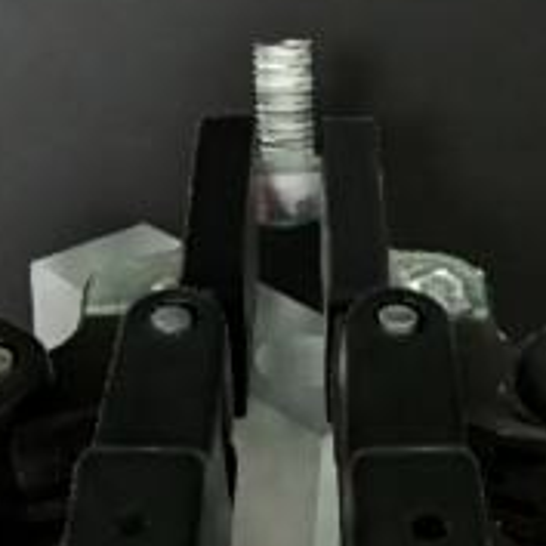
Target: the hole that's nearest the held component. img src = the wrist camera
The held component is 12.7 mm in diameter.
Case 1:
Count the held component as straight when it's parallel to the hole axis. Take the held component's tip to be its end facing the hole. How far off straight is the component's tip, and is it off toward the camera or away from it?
11°, toward the camera
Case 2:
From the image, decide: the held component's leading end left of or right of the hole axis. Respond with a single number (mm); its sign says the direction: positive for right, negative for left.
-3
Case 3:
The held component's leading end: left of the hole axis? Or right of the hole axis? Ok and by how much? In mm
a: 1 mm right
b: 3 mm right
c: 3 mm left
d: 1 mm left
c
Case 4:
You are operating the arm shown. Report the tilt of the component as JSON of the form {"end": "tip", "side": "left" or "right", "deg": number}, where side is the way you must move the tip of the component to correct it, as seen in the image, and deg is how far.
{"end": "tip", "side": "left", "deg": 4}
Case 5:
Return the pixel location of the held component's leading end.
(287, 217)
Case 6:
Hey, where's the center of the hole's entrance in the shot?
(304, 360)
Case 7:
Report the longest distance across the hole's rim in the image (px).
101 px
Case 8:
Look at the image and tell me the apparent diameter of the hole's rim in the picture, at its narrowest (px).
52 px
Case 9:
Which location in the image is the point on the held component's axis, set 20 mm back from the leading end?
(283, 73)
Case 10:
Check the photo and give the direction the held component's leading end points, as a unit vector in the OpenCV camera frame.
[0.03, 0.97, 0.22]
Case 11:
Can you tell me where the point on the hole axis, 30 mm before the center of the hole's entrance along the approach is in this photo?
(314, 169)
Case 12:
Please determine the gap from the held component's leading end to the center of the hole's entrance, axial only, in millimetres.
22 mm
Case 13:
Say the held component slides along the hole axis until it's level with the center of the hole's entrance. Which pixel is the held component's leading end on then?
(281, 351)
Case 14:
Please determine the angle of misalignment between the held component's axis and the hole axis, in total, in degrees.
12°
